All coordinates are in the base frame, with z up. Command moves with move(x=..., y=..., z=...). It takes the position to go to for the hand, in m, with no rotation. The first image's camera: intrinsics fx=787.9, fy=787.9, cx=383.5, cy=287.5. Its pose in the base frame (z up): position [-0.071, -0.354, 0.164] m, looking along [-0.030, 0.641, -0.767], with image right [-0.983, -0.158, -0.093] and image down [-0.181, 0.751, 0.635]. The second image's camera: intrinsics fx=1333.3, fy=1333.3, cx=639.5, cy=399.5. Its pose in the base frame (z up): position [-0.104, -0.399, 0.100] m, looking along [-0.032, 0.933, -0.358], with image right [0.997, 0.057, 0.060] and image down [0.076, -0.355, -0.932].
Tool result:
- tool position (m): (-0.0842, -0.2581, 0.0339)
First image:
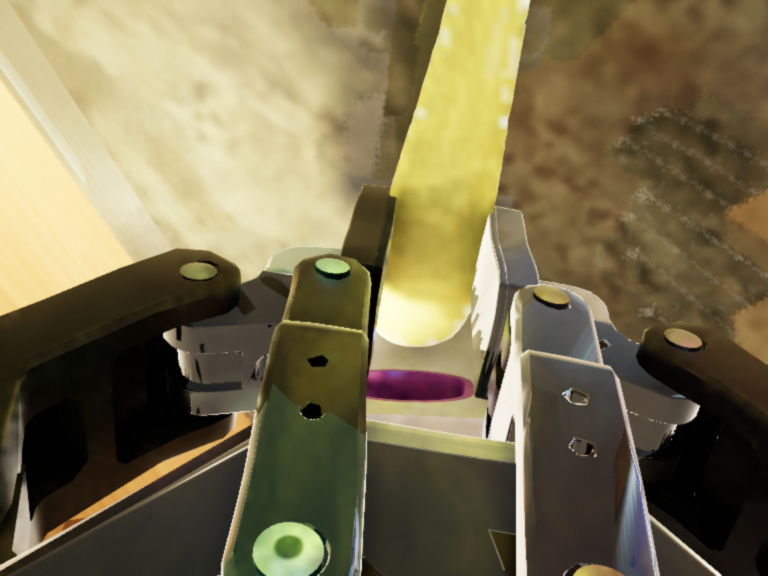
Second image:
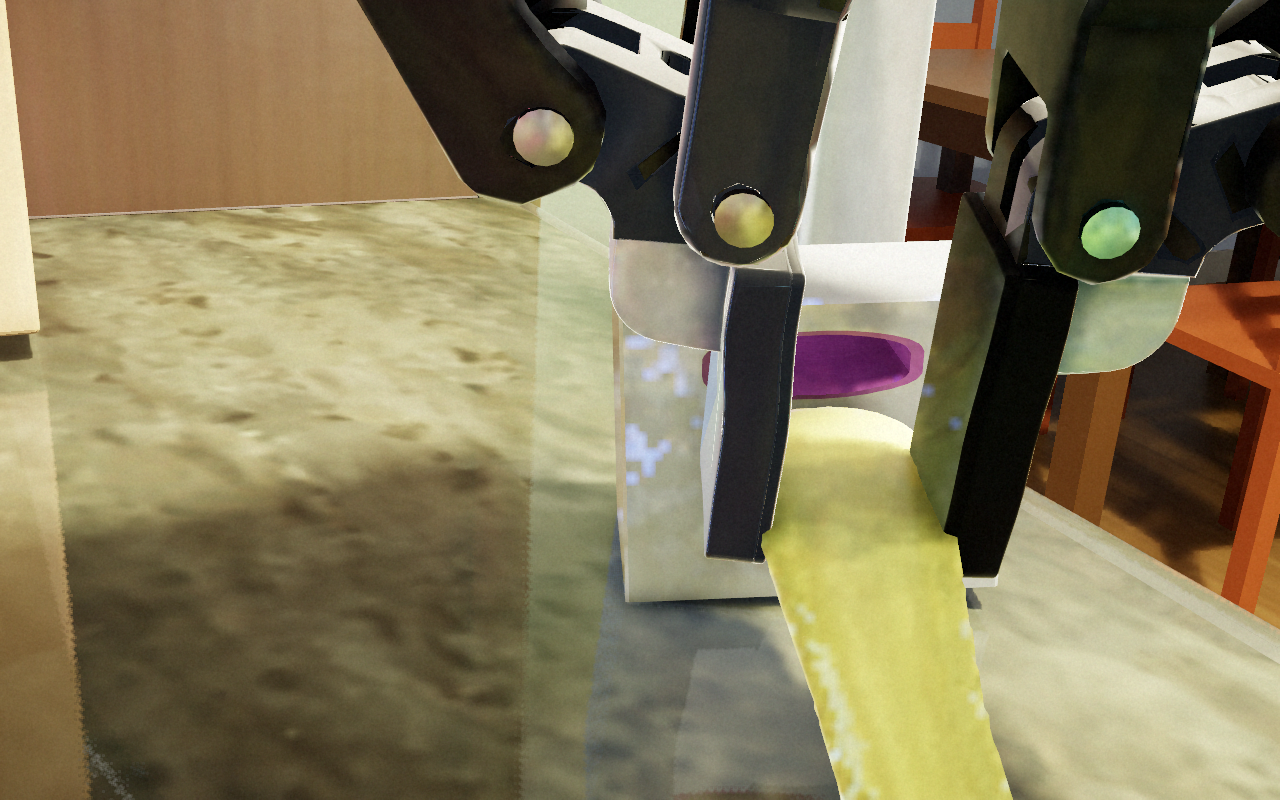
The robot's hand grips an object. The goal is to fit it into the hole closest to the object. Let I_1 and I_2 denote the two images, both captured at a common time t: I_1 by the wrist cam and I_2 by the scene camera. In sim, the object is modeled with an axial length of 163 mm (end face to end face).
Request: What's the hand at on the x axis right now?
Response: -0.0842 m

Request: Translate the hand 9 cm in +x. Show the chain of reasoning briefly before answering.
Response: Now at (-0.0842, -0.2581, 0.0339)
Move by (0.0900, 0.0000, 0.0000)
x: -0.0842 + 0.0900 = 0.0058
y: -0.2581 + 0.0000 = -0.2581
z: 0.0339 + 0.0000 = 0.0339
Answer: move(x=0.0058, y=-0.2581, z=0.0339)

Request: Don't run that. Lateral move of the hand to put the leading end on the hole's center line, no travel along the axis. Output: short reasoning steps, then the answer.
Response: Now at (-0.0842, -0.2581, 0.0339)
Move by (0.0004, 0.0000, 0.0033)
x: -0.0842 + 0.0004 = -0.0838
y: -0.2581 + 0.0000 = -0.2581
z: 0.0339 + 0.0033 = 0.0372
Answer: move(x=-0.0838, y=-0.2581, z=0.0372)
